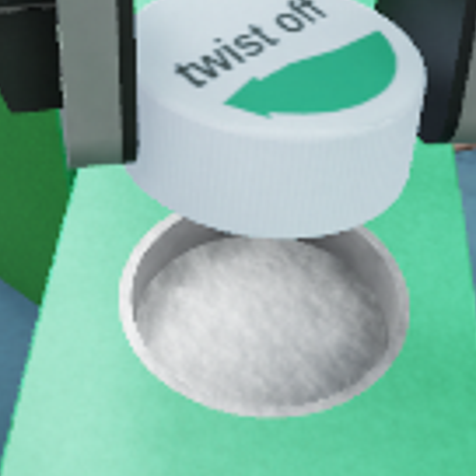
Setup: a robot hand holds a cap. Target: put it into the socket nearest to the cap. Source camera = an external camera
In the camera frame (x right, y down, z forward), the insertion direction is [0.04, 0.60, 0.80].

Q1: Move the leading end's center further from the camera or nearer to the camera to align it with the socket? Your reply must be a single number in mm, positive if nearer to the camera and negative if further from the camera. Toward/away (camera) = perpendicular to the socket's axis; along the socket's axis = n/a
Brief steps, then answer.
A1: Leading end at [263, 139], socket at [265, 293]
Gap along the axis ≈ 22.6 mm
Pushed straight in, it lands at [255, 272]
Its miss has a component of 19.4 px further from the camera
Scale that way ≈ 5.9 px/mm
Offset = 19.4 / 5.9 = 3.3 mm
So: 3.3

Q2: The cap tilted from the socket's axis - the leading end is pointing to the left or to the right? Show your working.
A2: Leading end at [263, 139]
10 mm back along its center line: [273, 63]
If it were straight, that would be at [268, 66]
The difference has a component of 4.9 px to the right
At about 9.61 px/mm, that's 4.9 / 9.61 = 0.5 mm
Its back end leans asin(0.5 / 10) = 3° that way, so its leading end points to the left
So: Left

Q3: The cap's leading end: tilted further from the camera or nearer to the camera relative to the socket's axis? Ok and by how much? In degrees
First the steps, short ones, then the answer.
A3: Leading end at [263, 139]
10 mm back along its center line: [273, 63]
If it were straight, that would be at [268, 66]
The difference has a component of 3.9 px further from the camera
At about 5.48 px/mm, that's 3.9 / 5.48 = 0.7 mm
Its back end leans asin(0.7 / 10) = 4° that way, so its leading end points nearer to the camera
So: 4° nearer

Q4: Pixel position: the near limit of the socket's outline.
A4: [256, 406]

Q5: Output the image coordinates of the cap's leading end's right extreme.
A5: [409, 158]

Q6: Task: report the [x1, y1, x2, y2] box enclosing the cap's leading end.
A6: [116, 62, 408, 239]

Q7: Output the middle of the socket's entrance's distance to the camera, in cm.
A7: 11.4 cm

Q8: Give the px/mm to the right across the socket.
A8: 7.8

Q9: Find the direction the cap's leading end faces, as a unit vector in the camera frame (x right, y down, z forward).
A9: [-0.02, 0.65, 0.76]
